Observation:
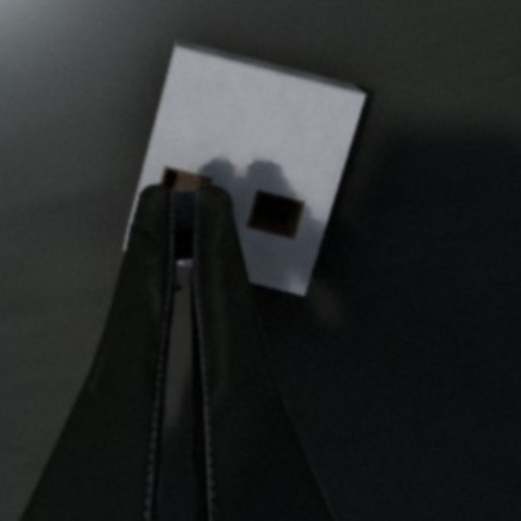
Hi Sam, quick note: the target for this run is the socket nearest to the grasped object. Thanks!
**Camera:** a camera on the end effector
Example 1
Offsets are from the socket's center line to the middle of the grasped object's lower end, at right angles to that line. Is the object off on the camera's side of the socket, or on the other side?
the camera's side
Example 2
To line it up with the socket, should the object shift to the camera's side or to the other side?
the other side
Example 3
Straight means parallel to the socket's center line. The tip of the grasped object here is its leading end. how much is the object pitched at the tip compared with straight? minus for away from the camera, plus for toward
+15°
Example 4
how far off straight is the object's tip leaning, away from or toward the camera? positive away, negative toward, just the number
-15°
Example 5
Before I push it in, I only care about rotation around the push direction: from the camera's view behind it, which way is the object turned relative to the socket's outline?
Counterclockwise
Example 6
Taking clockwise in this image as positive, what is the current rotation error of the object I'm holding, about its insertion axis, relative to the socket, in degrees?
-25°
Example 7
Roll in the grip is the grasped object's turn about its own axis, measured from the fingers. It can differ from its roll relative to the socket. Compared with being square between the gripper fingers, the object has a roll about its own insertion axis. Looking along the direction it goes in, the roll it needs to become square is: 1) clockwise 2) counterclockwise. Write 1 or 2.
1
